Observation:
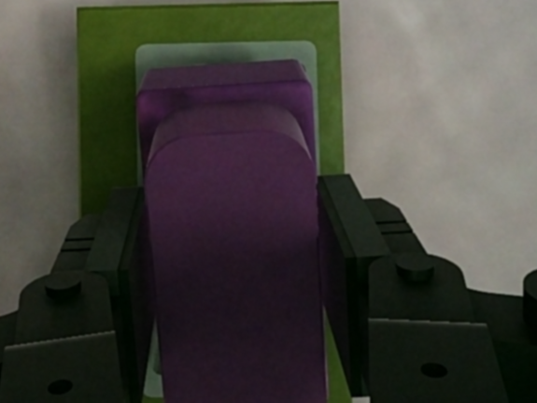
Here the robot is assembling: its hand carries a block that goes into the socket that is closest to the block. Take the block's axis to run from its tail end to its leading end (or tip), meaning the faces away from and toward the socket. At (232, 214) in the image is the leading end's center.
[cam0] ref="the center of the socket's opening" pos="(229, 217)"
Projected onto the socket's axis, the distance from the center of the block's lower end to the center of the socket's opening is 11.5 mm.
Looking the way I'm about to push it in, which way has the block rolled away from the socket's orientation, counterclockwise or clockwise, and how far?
Counterclockwise, 2.9°.
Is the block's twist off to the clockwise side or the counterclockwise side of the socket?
counterclockwise
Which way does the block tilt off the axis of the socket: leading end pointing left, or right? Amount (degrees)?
0.5° right
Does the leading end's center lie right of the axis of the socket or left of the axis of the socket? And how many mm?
0.4 mm right
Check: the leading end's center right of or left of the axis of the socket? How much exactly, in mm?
0.4 mm right
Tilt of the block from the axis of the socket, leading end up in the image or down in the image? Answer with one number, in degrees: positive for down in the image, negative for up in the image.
-14.8
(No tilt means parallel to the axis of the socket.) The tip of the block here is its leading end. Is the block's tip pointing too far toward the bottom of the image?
No
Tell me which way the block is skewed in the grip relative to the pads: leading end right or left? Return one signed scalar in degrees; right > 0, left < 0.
0.3
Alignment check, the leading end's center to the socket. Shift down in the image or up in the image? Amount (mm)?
2.2 mm down
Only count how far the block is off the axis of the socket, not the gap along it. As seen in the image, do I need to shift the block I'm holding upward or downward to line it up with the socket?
downward
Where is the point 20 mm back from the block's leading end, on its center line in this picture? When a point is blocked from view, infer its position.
(235, 258)
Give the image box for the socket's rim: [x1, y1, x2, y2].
[146, 61, 315, 375]
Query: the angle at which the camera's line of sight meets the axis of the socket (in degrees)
8.2
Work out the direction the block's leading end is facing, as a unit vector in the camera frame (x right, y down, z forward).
[0.06, -0.19, 0.98]
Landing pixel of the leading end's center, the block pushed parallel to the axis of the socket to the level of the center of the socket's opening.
(231, 207)
